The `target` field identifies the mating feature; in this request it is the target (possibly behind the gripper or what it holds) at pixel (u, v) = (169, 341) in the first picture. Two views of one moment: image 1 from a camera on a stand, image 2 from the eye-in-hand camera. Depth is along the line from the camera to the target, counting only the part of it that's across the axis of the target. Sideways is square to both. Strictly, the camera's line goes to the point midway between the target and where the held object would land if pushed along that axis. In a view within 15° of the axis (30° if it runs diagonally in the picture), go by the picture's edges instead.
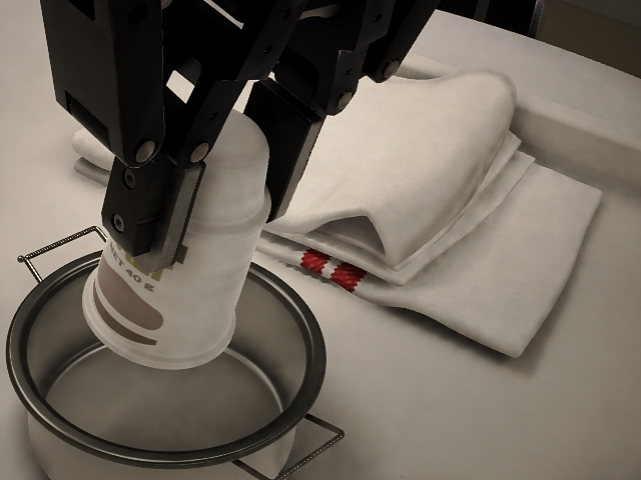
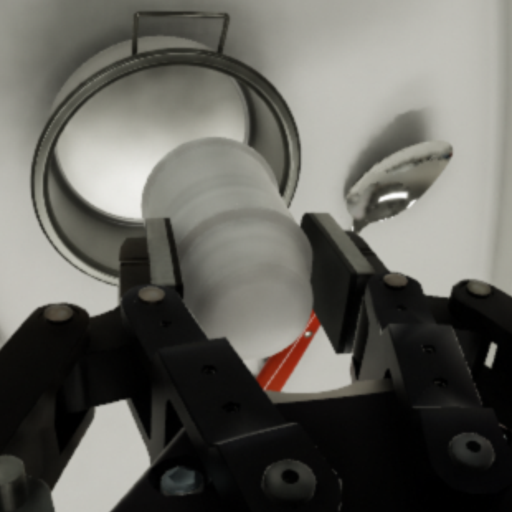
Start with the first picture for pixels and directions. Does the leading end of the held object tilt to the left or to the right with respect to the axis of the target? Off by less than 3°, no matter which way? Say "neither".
Left
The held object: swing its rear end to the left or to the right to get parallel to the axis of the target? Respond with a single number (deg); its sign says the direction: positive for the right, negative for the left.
-10
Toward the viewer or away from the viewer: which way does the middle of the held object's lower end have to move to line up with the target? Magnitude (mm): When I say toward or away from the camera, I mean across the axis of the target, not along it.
8.4 mm away
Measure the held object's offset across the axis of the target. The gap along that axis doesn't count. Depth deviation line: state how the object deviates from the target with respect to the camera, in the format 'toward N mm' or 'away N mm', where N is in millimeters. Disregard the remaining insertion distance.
toward 8.4 mm
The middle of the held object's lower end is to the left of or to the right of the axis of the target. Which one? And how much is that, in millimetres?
3.8 mm left
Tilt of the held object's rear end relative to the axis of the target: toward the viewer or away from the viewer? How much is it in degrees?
3° toward
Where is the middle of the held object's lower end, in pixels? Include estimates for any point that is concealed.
(159, 311)
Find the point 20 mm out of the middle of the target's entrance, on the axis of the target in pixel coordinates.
(173, 294)
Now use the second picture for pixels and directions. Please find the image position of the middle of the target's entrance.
(172, 182)
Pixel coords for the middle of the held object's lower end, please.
(210, 203)
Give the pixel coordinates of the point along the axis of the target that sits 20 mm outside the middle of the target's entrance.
(184, 213)
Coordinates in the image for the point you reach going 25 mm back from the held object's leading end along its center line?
(224, 236)
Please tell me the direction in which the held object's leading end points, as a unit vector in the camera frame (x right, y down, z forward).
[-0.06, -0.34, 0.94]
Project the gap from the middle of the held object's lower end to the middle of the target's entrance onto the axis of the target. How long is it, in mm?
20.3 mm
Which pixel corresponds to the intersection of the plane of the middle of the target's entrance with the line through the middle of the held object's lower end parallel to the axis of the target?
(196, 173)
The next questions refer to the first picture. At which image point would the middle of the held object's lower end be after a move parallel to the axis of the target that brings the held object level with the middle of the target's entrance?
(155, 359)
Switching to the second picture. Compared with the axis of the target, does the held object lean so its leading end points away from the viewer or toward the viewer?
Away
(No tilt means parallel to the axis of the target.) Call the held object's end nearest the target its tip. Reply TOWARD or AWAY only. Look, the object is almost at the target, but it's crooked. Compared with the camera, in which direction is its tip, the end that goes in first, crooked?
AWAY
